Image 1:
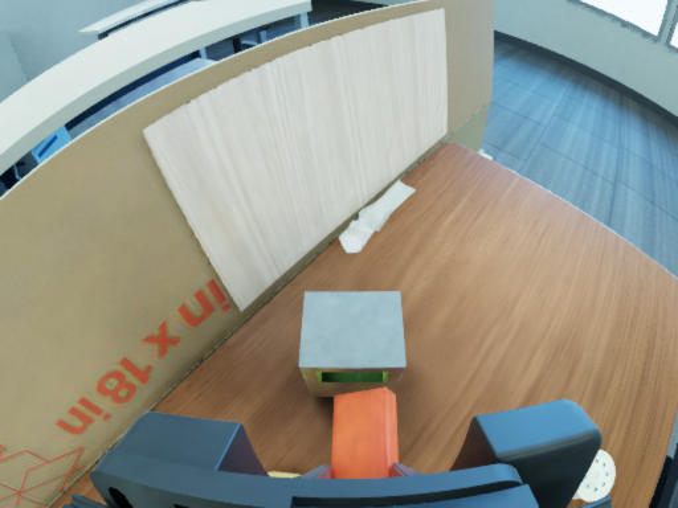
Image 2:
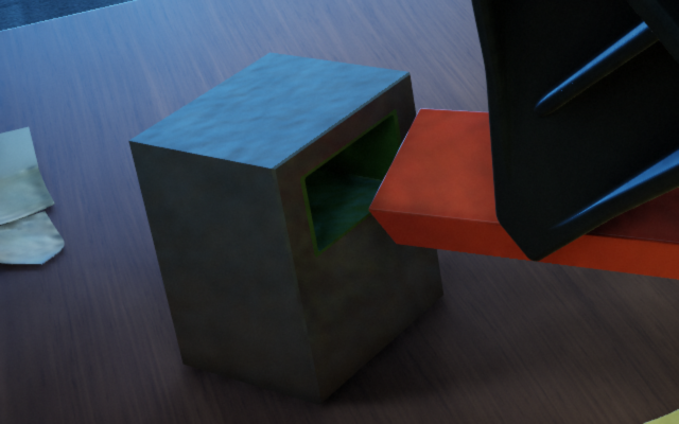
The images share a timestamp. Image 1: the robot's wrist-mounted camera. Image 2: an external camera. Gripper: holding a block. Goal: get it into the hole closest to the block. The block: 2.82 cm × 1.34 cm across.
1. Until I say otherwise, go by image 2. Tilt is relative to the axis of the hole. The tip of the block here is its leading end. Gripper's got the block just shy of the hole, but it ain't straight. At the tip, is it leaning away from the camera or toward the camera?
Away

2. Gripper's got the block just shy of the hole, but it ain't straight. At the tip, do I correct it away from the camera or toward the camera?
Toward

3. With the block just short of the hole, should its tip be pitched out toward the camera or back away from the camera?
Out toward the camera

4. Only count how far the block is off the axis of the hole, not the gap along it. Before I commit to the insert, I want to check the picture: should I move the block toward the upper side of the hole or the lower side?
Move it toward the lower side in the picture.

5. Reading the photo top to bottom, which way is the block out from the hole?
Toward the top

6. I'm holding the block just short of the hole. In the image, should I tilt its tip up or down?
Up

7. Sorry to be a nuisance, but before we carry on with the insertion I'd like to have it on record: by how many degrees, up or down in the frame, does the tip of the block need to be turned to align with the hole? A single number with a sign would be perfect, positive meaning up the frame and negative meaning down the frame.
+4°

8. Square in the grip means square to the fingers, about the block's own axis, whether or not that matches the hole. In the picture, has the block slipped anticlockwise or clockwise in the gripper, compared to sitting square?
anticlockwise

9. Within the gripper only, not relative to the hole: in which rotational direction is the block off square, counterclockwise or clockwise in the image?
Counterclockwise

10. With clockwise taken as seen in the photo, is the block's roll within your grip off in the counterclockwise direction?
Yes

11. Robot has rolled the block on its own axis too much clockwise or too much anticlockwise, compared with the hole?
anticlockwise

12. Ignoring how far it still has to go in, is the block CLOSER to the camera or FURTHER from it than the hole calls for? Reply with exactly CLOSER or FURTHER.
FURTHER

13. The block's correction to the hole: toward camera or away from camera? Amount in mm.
Toward camera, 5.4 mm.
